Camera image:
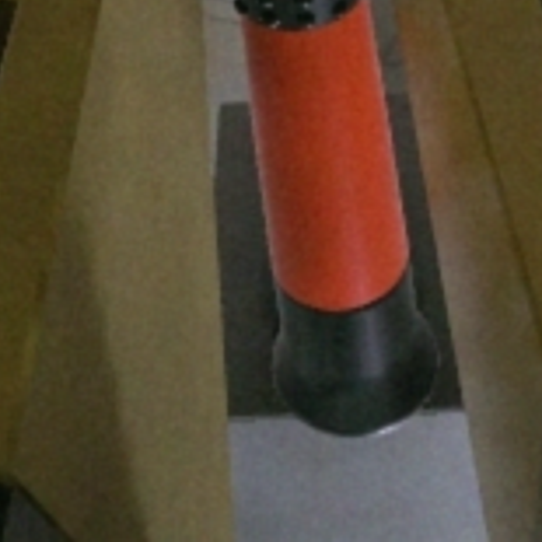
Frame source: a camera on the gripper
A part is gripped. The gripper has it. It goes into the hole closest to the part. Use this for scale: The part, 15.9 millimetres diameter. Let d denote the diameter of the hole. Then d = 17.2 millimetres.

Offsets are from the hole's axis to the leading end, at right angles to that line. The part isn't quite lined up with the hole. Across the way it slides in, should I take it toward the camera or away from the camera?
away
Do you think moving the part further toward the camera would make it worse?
Yes
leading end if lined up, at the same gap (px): (340, 285)
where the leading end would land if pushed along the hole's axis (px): (357, 373)
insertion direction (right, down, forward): [0.11, 0.73, 0.68]
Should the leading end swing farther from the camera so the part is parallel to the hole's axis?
yes
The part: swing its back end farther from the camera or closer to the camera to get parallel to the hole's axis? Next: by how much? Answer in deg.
closer, 6 deg
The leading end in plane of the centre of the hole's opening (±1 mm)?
yes
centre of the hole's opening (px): (341, 288)
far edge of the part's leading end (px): (345, 304)
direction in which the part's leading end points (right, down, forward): [0.11, 0.79, 0.60]
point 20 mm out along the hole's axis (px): (321, 167)
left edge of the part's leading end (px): (274, 384)
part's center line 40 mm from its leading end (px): (311, 65)
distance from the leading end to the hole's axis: 9.6 mm
